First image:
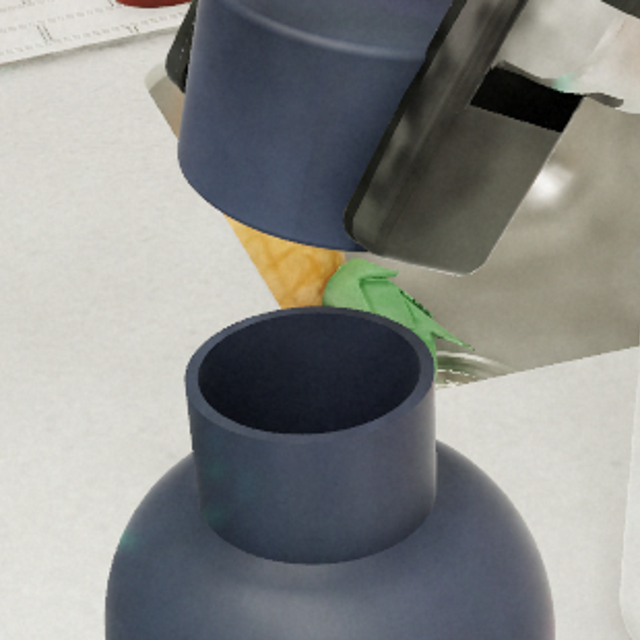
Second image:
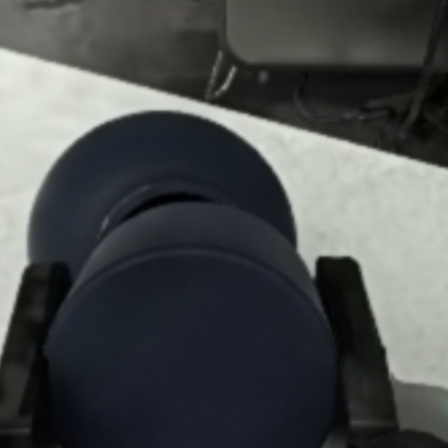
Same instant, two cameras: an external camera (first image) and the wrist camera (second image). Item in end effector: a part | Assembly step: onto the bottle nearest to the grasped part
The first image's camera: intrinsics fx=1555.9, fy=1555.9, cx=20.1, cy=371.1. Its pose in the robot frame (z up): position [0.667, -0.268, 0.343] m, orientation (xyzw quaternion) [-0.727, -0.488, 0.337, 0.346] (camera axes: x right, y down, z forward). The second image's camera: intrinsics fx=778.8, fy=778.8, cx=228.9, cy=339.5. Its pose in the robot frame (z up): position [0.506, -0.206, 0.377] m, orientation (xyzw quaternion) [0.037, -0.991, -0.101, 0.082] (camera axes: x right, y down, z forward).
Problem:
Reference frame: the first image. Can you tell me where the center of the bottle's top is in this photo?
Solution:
(307, 370)
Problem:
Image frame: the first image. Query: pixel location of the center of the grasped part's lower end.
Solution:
(328, 174)
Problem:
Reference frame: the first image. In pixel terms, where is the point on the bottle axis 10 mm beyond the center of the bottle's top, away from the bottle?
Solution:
(303, 312)
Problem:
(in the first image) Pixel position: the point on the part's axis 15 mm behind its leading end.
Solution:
(349, 74)
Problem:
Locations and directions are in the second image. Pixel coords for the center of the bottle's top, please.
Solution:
(181, 270)
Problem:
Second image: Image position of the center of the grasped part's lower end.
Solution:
(196, 321)
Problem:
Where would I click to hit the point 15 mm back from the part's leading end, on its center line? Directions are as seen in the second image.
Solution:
(193, 355)
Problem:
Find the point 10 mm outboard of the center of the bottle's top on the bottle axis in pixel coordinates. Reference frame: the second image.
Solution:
(186, 276)
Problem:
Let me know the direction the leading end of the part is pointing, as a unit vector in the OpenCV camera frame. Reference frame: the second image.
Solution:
[-0.01, -0.38, 0.93]
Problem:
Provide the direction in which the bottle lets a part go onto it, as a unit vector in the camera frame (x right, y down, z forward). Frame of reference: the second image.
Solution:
[-0.15, -0.21, 0.97]
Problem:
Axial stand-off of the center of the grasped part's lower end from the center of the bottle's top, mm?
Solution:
31 mm
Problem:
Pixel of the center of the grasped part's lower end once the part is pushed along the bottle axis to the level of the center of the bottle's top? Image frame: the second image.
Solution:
(180, 294)
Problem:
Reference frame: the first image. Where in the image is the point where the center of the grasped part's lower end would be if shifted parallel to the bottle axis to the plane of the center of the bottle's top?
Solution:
(338, 360)
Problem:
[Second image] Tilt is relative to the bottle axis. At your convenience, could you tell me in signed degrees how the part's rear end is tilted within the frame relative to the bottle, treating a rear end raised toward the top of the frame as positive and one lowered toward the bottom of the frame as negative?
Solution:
-10°
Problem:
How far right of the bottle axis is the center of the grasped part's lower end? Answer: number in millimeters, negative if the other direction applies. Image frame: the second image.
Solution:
0
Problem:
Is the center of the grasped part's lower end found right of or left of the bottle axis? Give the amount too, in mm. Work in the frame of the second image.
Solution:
0 mm
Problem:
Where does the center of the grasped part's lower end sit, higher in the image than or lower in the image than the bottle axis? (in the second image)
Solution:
Lower
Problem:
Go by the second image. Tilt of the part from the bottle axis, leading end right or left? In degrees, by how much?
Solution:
8 degrees right
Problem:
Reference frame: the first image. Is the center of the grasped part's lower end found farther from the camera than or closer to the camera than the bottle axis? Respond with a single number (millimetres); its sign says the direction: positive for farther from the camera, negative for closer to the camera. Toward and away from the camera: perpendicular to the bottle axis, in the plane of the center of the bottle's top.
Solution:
2
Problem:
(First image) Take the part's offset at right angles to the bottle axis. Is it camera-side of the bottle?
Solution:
No.
